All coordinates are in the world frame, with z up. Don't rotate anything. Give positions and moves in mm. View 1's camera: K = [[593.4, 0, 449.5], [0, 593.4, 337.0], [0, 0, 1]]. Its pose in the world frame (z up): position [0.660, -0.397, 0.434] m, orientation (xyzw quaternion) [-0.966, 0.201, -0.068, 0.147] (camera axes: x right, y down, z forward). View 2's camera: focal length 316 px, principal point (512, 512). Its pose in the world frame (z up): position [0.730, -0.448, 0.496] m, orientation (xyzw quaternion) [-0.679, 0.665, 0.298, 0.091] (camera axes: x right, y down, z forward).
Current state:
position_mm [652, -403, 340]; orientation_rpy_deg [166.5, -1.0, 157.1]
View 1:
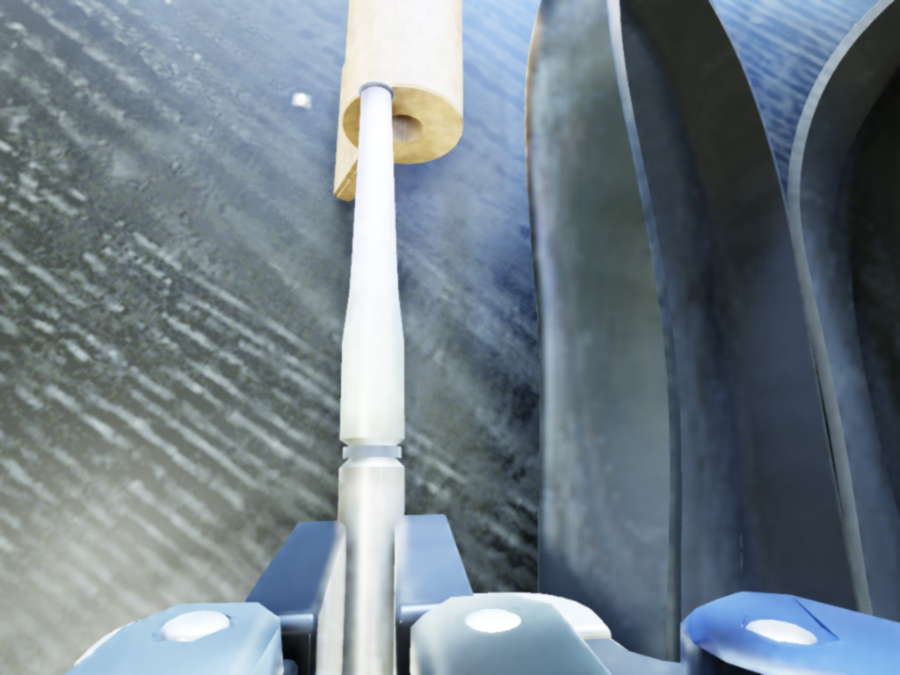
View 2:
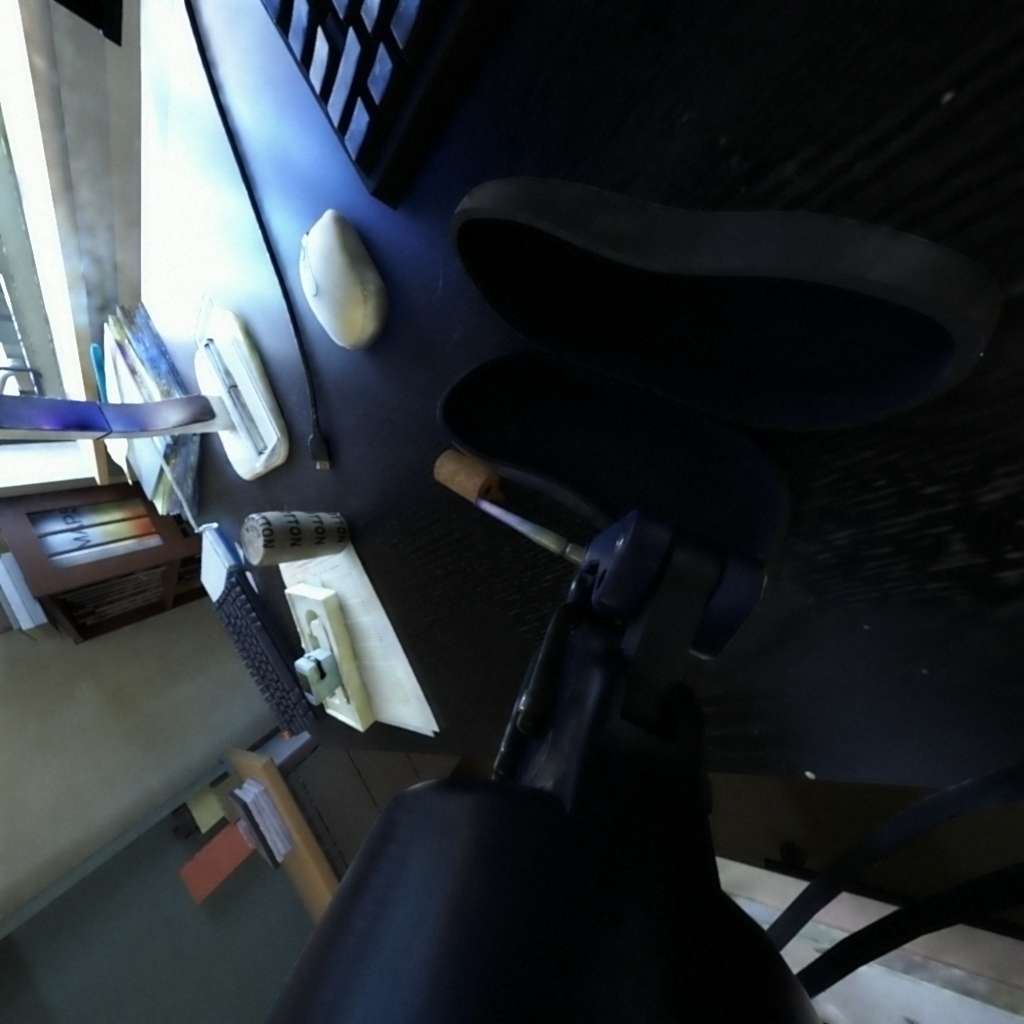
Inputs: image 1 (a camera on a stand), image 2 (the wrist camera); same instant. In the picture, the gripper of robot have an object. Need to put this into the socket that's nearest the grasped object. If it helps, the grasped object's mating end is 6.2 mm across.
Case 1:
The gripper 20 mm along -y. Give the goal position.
[652, -423, 340]

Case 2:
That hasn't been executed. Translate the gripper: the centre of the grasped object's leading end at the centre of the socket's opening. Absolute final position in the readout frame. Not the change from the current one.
[657, -404, 329]
